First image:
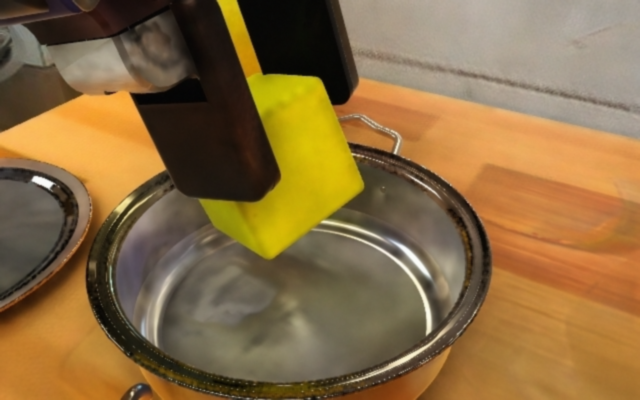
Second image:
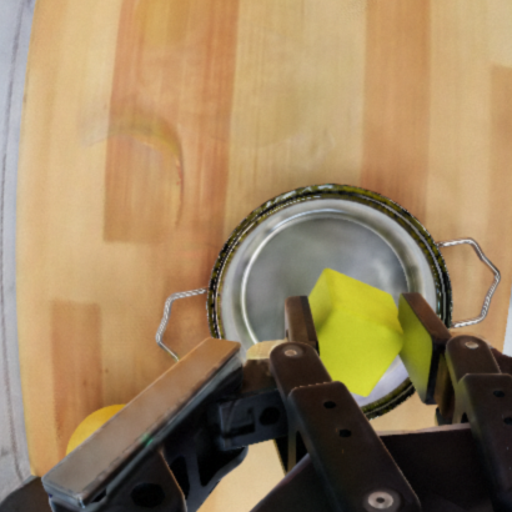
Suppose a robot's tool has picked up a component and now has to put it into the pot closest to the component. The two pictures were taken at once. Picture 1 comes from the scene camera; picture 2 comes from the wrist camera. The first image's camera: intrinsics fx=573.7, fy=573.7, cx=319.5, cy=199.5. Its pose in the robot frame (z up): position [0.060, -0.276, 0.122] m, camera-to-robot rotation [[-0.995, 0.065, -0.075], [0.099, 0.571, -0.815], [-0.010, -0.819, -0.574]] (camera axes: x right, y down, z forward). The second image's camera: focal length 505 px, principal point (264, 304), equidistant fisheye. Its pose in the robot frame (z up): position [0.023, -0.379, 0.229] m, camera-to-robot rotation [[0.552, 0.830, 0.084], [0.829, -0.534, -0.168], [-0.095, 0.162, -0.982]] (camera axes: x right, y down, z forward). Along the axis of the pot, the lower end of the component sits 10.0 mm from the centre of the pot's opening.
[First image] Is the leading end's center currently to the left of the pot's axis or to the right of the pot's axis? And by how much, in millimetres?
0 mm
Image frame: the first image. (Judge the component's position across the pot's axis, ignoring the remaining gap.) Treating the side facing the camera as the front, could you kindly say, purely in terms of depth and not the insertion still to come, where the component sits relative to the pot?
In front of it
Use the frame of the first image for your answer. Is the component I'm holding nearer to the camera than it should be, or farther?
It's nearer than it should be.
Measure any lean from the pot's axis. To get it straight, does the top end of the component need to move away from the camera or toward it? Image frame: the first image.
Toward
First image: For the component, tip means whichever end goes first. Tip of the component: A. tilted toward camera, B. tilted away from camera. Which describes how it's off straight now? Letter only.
A
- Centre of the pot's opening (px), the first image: (291, 232)
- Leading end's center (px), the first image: (288, 210)
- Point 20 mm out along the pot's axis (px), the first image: (288, 166)
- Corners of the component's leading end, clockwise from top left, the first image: (214, 229), (302, 168), (368, 189), (269, 264)
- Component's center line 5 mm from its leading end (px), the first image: (279, 193)
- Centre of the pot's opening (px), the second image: (330, 310)
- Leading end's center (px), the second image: (341, 310)
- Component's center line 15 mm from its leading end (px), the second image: (346, 332)
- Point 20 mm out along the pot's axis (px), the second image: (332, 320)
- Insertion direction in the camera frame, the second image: [0.09, -0.16, 0.98]
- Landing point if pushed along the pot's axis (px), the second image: (339, 306)
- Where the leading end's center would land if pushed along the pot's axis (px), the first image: (289, 242)
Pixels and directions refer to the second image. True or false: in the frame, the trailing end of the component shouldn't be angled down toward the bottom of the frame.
True
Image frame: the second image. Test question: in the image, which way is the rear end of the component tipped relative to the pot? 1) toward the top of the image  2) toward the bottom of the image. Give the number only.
2
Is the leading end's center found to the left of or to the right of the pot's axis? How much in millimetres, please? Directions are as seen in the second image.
Right, 4 mm
